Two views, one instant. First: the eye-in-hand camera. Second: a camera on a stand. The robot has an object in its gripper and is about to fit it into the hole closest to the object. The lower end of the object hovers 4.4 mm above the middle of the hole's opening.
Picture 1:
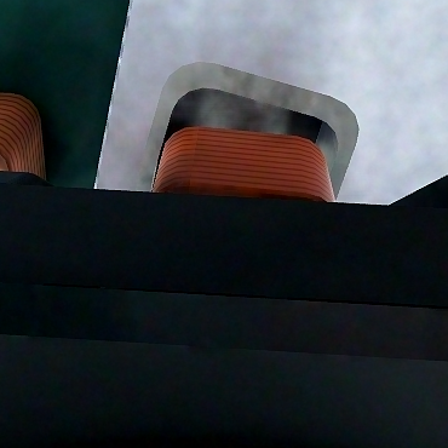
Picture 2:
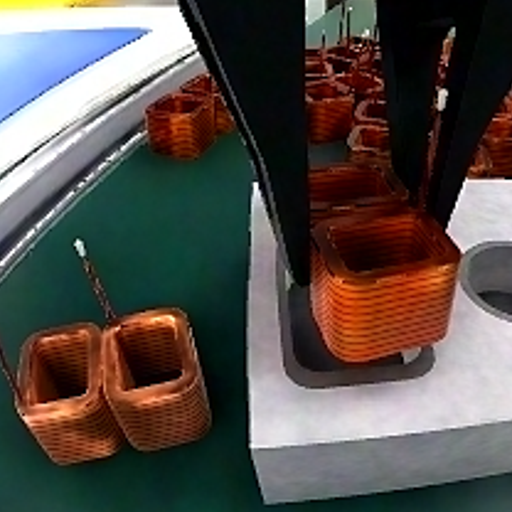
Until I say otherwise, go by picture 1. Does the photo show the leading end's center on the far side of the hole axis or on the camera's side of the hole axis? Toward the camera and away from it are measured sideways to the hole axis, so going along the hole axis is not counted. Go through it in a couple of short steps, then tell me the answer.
Picture 1: leading end at (237, 256), hole at (226, 224)
Picture 2: leading end at (359, 284), hole at (345, 288)
Let g be the gap along the axis, d the offset away from picture 1's camera, and s the offset to the right in picture 1
s ≈ 2.3 mm
In picture 1 it looks 5.8 mm out along the axis: 0.58 g + 0.81 d - 0.01 s = 5.8
In picture 2 it looks 1.3 mm out along the axis: 0.74 g - 0.64 d + 0.23 s = 1.3
Solving: g = 4.5 mm, d = 4.0 mm
Answer: Far side
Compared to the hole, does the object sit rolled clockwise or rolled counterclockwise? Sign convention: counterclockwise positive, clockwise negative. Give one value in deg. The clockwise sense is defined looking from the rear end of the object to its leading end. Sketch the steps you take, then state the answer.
Across its leading end, its midline runs from (157, 252) to (316, 260)
Matched to the hole, that would run from (159, 238) to (314, 273)
So it's rolled about 11° counterclockwise
Answer: 11
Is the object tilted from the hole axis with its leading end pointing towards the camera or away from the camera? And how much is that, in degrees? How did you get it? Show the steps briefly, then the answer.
Leading end at (237, 256)
10 mm back along its center line: (236, 287)
If it were straight, that would be at (236, 291)
The difference has a component of 3.4 px towards the camera
At about 4.44 px/mm, that's 3.4 / 4.44 = 0.8 mm
Its rear end leans asin(0.8 / 10) = 5° that way, so its leading end points away from the camera
Answer: Away, 5°
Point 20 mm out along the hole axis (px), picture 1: (222, 294)
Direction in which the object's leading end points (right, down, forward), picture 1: [0.02, -0.34, 0.94]
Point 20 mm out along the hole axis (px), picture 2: (349, 228)
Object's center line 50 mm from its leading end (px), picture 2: (370, 98)
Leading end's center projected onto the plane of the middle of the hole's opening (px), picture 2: (358, 296)
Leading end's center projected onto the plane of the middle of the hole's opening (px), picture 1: (237, 241)
